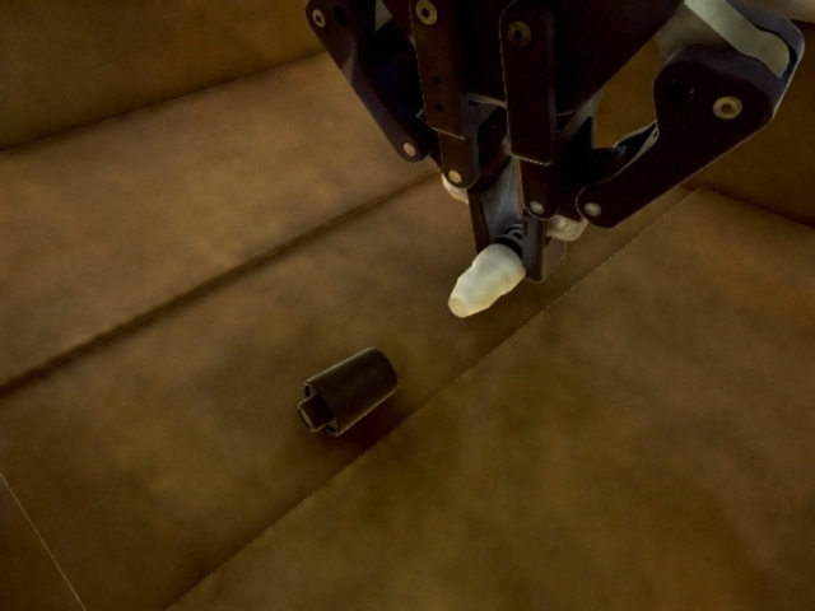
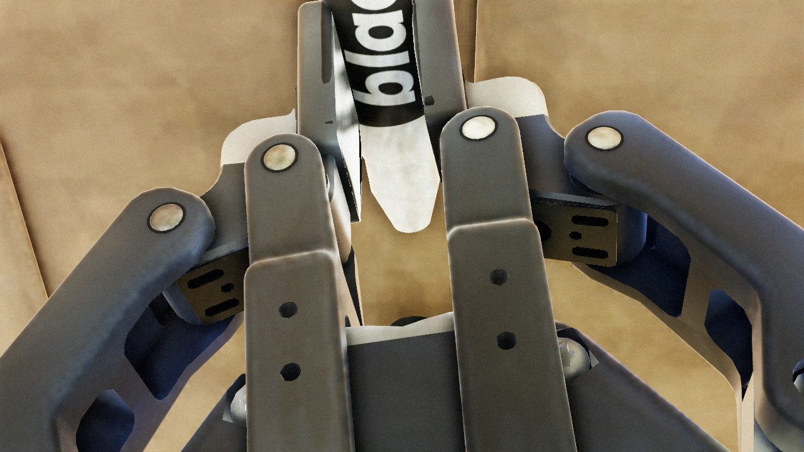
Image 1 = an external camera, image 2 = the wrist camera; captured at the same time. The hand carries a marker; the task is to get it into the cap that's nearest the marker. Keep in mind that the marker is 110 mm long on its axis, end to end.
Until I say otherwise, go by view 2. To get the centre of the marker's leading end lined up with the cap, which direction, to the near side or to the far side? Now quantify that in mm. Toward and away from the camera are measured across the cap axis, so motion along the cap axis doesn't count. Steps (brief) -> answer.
View 2: leading end at [411, 221], cap at [416, 337]
View 1: leading end at [457, 307], cap at [382, 369]
Let g be the gap along the axis, d the offset away from view 2's camera, and s the offset to the right in view 2
s ≈ -2.5 mm
In view 2 it looks 24.4 mm out along the axis: 0.74 g + 0.67 d + 0.01 s = 24.4
In view 1 it looks 32.5 mm out along the axis: 0.92 g - 0.29 d + 0.25 s = 32.5
Solving: g = 35.2 mm, d = -2.5 mm
Answer: far side, 2.5 mm
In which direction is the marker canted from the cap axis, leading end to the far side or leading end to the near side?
far side
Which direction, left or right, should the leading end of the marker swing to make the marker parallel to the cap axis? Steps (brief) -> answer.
Leading end at [411, 221]
30 mm back along its center line: [390, 97]
If it were straight, that would be at [418, 93]
The difference has a component of 27.7 px left
At about 5.18 px/mm, that's 27.7 / 5.18 = 5.3 mm
Its rear end leans asin(5.3 / 30) = 10° that way, so its leading end points right
Answer: left
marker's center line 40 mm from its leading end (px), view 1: [519, 249]
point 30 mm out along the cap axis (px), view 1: [452, 323]
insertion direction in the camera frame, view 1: [-0.76, 0.45, -0.48]
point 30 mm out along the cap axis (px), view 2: [422, 234]
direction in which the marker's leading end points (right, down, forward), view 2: [0.15, 0.79, 0.59]
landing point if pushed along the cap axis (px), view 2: [405, 344]
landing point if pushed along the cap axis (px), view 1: [376, 359]
